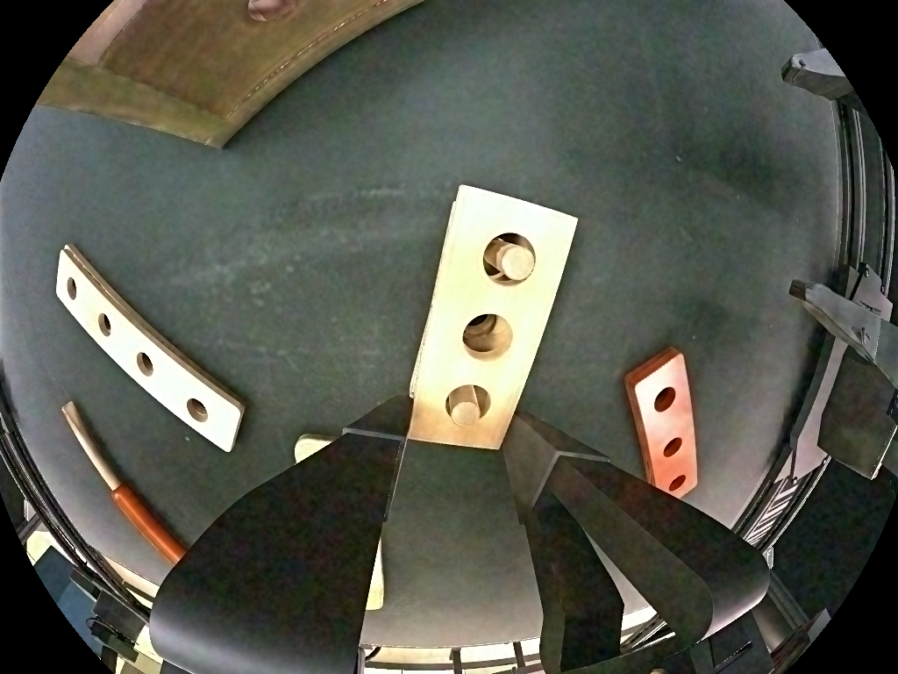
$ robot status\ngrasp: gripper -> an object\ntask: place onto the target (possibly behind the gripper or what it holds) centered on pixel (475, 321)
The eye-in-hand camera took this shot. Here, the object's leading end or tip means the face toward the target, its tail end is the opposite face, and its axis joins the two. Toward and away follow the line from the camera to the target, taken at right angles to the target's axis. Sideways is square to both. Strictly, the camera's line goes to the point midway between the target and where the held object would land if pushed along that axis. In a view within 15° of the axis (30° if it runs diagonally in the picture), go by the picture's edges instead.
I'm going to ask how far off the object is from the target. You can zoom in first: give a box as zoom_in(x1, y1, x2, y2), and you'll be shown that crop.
zoom_in(290, 110, 750, 570)
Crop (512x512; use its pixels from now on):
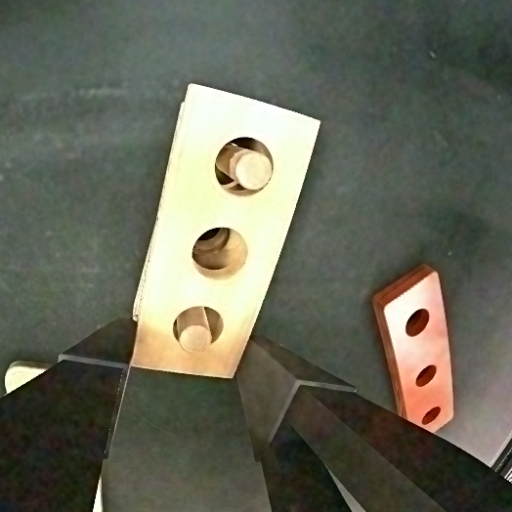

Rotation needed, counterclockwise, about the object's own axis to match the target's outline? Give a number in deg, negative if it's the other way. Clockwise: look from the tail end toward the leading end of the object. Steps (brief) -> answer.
Across its leading end, its midline runs from [154, 236] to [269, 258]
Matched to the target, that would run from [154, 237] to [269, 258]
So it's rolled about 0°
Answer: 0

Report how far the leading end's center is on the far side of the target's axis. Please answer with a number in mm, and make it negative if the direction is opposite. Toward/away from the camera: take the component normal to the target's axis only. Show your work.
Leading end at [214, 247], target at [206, 235]
Gap along the axis ≈ 17.0 mm
Pushed straight on, it lands at [204, 228]
Its miss has a component of 6.7 px closer to the camera
Scale that way ≈ 3.42 px/mm
Offset = 6.7 / 3.42 = 2.0 mm
Answer: -2.0

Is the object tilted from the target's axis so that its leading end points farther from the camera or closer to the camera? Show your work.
If it were straight, the object would be seen about 21° from end-on
It's seen about 25° from end-on
Its tail end leans 25 - 21 = 4° farther from the camera, so its leading end points closer to the camera
Answer: Closer

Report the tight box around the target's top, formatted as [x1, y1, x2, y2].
[133, 99, 285, 345]

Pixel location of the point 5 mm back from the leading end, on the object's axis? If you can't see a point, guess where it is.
[217, 256]

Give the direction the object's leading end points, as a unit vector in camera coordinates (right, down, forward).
[-0.07, -0.39, 0.92]

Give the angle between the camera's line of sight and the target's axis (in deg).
18

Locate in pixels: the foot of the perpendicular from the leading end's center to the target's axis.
[216, 255]
